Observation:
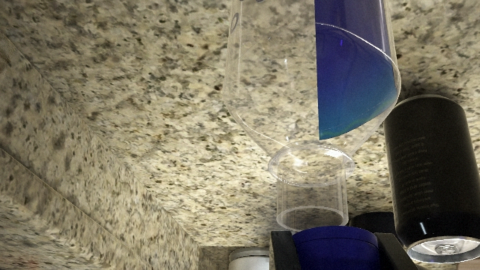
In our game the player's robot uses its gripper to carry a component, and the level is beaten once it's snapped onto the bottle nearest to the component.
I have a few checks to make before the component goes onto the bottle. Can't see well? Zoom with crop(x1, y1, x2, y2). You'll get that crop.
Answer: crop(230, 100, 400, 270)
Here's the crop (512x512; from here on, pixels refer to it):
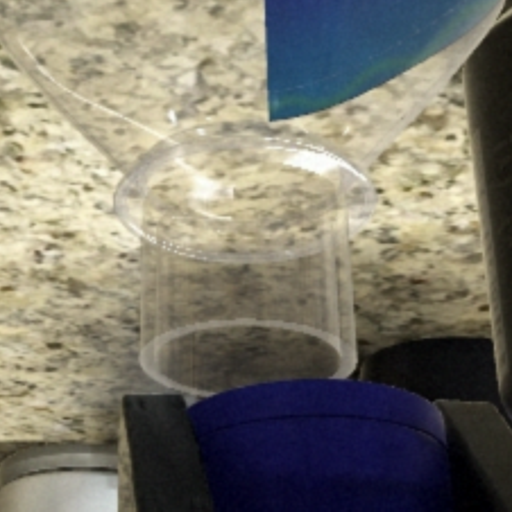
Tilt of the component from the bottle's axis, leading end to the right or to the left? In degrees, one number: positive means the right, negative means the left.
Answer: -2
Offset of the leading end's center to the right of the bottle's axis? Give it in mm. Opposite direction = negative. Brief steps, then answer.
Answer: Leading end at (306, 426), bottle at (247, 362)
Gap along the axis ≈ 8.5 mm
Pushed straight on, it lands at (302, 356)
Its miss has a component of 56.0 px to the right
Scale that way ≈ 8.73 px/mm
Offset = 56.0 / 8.73 = 6.4 mm
Answer: 6.4
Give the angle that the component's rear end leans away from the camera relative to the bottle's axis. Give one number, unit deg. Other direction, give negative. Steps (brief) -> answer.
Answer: If it were straight, the component would be seen about 71° from end-on
It's seen about 70° from end-on
Its rear end leans 71 - 70 = 1° nearer to the camera, so its leading end points further from the camera
Answer: -1
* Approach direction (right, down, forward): [0.06, -0.85, 0.53]
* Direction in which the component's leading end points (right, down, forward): [0.03, -0.85, 0.53]
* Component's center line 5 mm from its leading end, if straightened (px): (307, 470)
